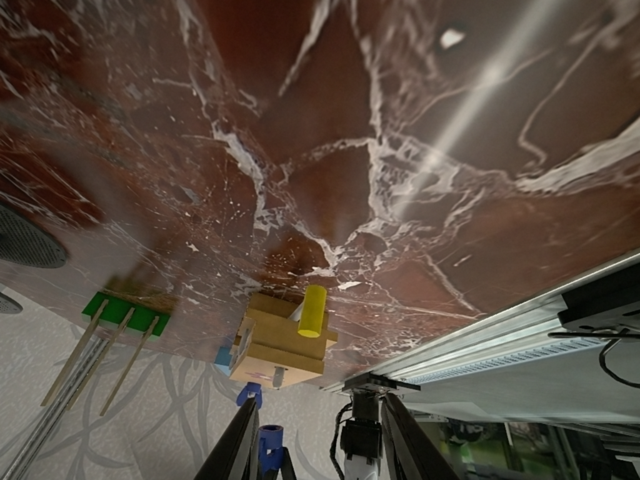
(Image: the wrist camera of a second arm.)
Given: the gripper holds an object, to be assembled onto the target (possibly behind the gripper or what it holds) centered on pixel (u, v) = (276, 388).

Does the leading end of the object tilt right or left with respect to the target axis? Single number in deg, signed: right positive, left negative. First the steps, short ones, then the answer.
Leading end at (271, 427)
30 mm back along its center line: (267, 472)
If it were straight, that would be at (261, 474)
The difference has a component of 5.5 px right
At about 1.24 px/mm, that's 5.5 / 1.24 = 4.4 mm
Its rear end leans asin(4.4 / 30) = 8° that way, so its leading end points left
Answer: -8
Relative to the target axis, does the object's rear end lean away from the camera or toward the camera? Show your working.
If it were straight, the object would be seen about 90° from end-on
It's seen about 103° from end-on
Its rear end leans 103 - 90 = 13° away from the camera, so its leading end points toward the camera
Answer: Away
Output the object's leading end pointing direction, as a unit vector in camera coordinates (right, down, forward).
[0.04, -0.91, 0.41]
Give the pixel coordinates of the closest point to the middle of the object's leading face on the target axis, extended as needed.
(267, 426)
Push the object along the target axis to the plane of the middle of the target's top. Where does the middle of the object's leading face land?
(279, 388)
